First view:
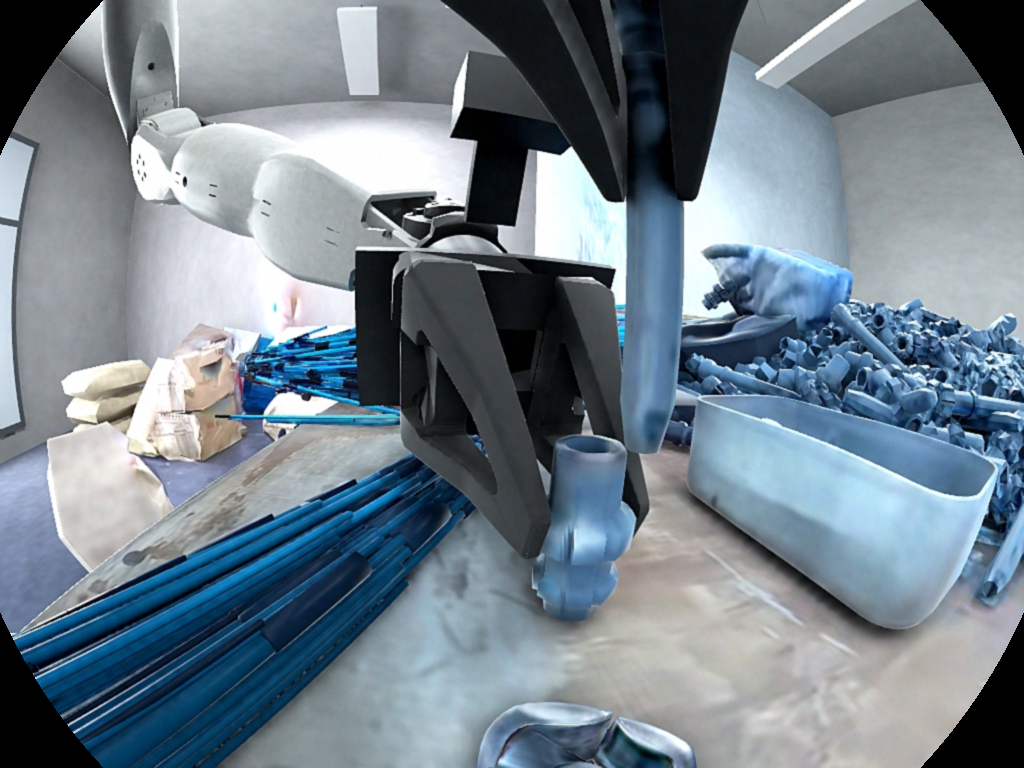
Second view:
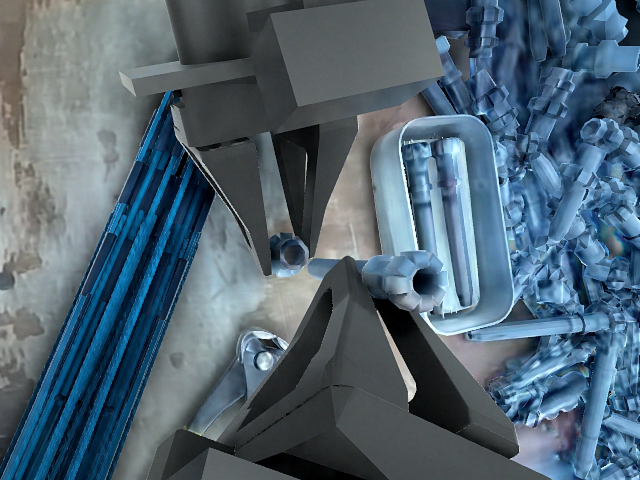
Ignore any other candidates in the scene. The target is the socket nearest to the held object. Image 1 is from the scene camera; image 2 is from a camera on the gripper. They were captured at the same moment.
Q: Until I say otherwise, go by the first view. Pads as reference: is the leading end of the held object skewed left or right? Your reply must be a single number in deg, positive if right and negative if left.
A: 3.2
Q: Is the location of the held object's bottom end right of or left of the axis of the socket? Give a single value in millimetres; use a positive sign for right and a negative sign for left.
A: 10
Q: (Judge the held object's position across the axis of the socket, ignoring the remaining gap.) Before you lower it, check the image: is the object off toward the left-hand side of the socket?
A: No
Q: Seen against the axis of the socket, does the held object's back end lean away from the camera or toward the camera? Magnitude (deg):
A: toward, 1.0°
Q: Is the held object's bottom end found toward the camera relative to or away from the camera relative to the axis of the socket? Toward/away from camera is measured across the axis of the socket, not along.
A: toward
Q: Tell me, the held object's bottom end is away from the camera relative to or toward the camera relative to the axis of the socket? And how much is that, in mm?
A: toward, 3 mm
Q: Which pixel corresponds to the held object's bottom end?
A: (642, 447)
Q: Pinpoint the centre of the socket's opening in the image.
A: (590, 444)
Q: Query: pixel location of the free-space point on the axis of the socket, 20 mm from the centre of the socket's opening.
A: (597, 345)
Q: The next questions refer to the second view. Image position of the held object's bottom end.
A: (313, 267)
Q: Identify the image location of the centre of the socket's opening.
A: (294, 254)
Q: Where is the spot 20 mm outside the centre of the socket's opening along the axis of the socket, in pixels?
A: (307, 254)
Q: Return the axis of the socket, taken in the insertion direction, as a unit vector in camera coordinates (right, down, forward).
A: [-0.33, 0.03, 0.94]
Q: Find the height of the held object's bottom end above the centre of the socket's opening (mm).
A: 1 mm
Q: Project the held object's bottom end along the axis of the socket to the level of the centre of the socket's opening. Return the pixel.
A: (312, 267)
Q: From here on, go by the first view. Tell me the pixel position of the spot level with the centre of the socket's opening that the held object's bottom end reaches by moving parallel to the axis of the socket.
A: (641, 454)
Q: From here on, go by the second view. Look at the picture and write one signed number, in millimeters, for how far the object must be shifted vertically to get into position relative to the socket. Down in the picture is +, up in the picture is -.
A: -6 mm
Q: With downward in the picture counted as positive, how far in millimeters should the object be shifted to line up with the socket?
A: -6 mm
